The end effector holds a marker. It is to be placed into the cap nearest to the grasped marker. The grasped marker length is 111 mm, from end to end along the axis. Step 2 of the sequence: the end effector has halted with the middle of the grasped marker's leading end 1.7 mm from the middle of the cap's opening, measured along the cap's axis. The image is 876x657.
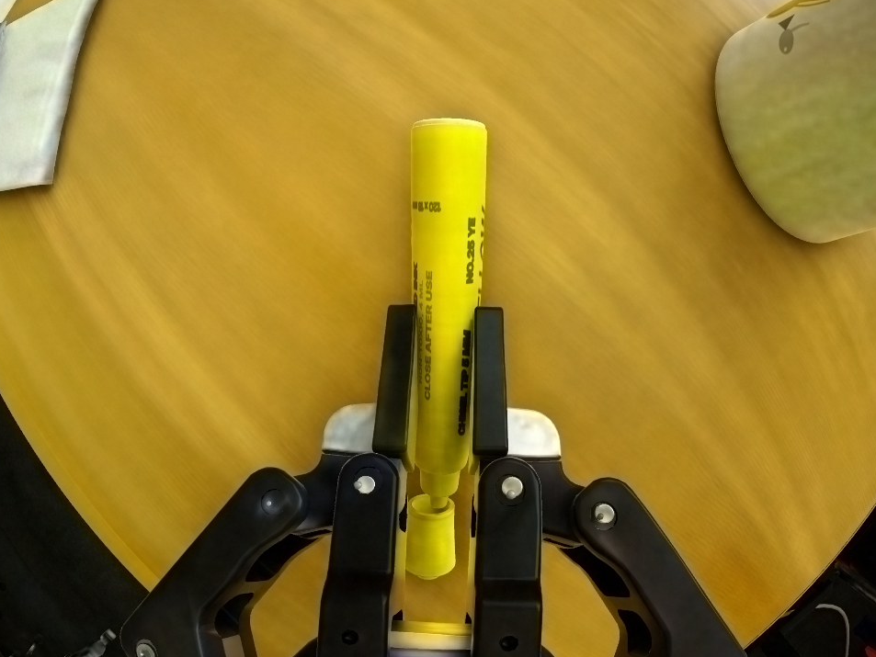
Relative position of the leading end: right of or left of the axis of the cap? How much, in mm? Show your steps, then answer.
Leading end at [438, 508], cap at [431, 504]
Gap along the axis ≈ 1.7 mm
Pushed straight in, it lands at [438, 512]
Its miss has a component of 7.2 px right
Scale that way ≈ 3.12 px/mm
Offset = 7.2 / 3.12 = 2.3 mm
Answer: 2.3 mm right
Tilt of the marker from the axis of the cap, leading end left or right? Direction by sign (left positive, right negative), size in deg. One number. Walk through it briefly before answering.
Leading end at [438, 508]
50 mm back along its center line: [444, 362]
If it were straight, that would be at [444, 353]
The difference has a component of 0.2 px left
At about 3.66 px/mm, that's 0.2 / 3.66 = 0.1 mm
Its tail end leans asin(0.1 / 50) = 0° that way
Answer: 0
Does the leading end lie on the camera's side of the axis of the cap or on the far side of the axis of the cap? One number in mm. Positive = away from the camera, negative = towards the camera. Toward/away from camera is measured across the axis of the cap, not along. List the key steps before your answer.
Leading end at [438, 508], cap at [431, 504]
Gap along the axis ≈ 1.7 mm
Pushed straight in, it lands at [438, 512]
Its miss has a component of 8.0 px towards the camera
Scale that way ≈ 1.53 px/mm
Offset = 8.0 / 1.53 = 5.2 mm
Answer: -5.2
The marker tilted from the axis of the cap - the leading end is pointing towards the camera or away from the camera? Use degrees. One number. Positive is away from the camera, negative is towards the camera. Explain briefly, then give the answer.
If it were straight, the marker would be seen about 60° from end-on
It's seen about 49° from end-on
Its tail end leans 60 - 49 = 11° towards the camera, so its leading end points away from the camera
Answer: 11
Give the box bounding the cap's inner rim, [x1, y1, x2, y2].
[412, 495, 450, 513]
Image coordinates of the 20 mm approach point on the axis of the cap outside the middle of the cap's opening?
[433, 449]
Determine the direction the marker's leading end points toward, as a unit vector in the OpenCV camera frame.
[-0.01, 0.97, 0.25]
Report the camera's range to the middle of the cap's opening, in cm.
14.6 cm
